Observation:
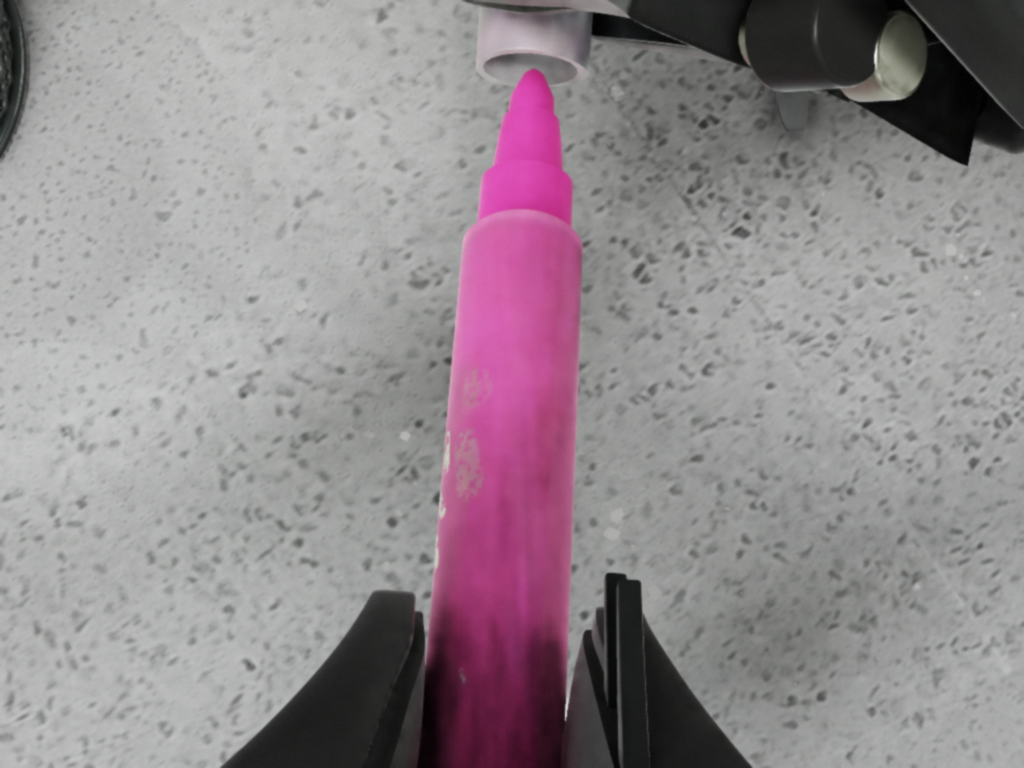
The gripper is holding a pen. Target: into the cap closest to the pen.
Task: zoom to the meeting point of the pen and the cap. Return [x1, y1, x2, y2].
[380, 0, 690, 310]
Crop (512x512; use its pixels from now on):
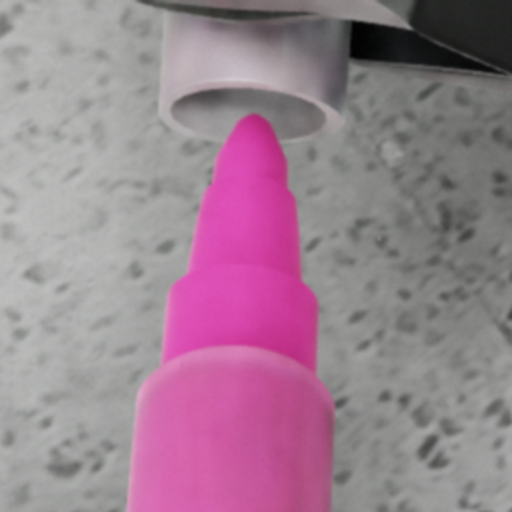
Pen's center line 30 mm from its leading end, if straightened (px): [231, 491]
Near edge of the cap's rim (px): [249, 87]
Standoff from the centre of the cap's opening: 0.5 mm
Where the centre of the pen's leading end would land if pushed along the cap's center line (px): [254, 112]
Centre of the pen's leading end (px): [254, 117]
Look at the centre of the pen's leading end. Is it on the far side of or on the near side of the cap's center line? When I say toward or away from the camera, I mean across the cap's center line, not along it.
Near side
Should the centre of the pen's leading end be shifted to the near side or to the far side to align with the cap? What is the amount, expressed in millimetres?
Far side, 0.9 mm
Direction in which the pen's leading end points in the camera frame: [0.06, -0.93, 0.37]
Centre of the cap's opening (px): [248, 115]
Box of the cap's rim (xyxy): [170, 87, 326, 141]
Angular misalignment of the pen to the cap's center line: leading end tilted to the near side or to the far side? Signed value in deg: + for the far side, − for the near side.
17
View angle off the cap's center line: 71°
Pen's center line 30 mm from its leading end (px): [233, 456]
